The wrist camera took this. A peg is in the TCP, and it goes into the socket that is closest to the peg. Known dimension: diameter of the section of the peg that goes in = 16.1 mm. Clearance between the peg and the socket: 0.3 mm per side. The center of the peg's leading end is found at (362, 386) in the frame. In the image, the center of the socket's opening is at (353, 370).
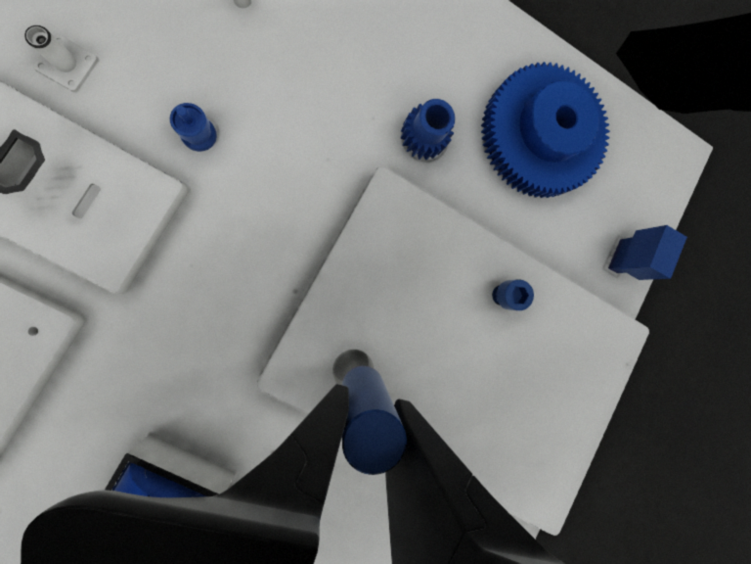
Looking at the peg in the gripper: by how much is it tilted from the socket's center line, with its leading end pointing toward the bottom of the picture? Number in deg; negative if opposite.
-1
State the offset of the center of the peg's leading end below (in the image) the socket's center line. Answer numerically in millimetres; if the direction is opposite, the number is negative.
3.5
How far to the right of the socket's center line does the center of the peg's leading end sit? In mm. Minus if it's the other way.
2.1
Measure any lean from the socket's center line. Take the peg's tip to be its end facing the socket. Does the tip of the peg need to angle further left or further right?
Further left
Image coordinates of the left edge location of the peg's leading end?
(341, 387)
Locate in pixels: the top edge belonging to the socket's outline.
(353, 349)
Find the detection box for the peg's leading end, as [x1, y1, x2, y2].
[341, 365, 383, 407]
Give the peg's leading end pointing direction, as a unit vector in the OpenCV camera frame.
[-0.09, 0.01, 1.00]
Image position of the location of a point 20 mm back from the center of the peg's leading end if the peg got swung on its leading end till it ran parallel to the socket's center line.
(370, 402)
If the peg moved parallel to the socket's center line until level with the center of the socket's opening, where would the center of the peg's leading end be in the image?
(358, 378)
